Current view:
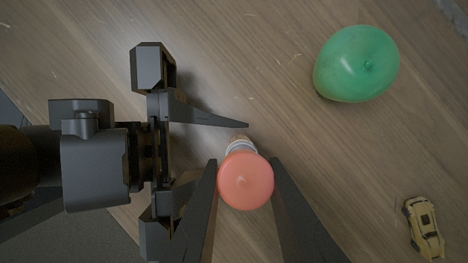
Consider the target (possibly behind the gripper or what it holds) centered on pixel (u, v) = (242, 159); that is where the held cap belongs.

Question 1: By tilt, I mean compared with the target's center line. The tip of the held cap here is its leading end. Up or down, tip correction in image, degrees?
Up 5°

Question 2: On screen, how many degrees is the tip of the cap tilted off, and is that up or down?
5°, down

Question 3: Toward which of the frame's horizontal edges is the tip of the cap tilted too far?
Toward the bottom edge

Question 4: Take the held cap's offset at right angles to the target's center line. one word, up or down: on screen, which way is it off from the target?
down

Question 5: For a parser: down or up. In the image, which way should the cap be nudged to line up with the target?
up

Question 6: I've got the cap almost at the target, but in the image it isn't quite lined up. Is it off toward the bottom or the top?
bottom
